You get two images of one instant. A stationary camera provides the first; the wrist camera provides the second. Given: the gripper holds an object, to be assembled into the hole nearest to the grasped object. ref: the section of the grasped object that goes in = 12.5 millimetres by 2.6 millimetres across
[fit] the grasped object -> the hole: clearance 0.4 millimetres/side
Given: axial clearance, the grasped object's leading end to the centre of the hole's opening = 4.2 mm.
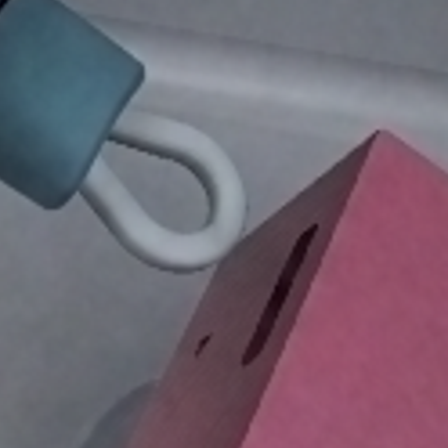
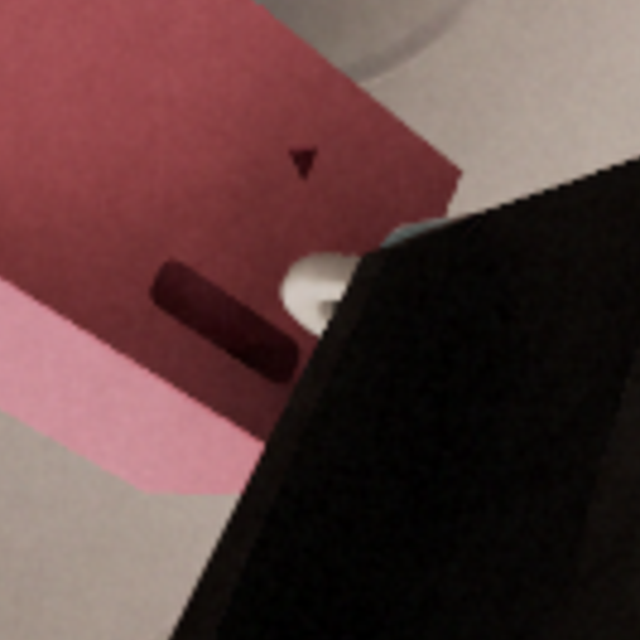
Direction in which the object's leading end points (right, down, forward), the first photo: [0.82, 0.55, 0.17]
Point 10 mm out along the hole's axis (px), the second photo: (322, 315)
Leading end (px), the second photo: (313, 315)
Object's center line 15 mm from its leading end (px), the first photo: (78, 129)
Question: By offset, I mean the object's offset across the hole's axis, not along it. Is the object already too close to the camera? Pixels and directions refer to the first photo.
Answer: No
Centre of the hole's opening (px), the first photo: (279, 293)
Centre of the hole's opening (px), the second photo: (228, 323)
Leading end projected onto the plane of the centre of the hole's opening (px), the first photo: (281, 269)
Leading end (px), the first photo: (238, 240)
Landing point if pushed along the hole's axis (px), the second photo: (274, 319)
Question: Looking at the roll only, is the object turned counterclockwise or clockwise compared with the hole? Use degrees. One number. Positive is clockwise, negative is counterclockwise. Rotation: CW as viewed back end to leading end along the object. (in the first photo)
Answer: -0.5
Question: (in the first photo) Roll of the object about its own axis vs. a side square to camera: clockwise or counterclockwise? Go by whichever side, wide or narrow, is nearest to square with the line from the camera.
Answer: Counterclockwise
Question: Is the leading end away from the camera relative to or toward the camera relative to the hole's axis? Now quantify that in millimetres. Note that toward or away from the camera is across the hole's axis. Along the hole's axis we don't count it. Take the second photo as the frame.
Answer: Away, 4.0 mm
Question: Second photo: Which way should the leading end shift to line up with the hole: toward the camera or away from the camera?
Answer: Toward
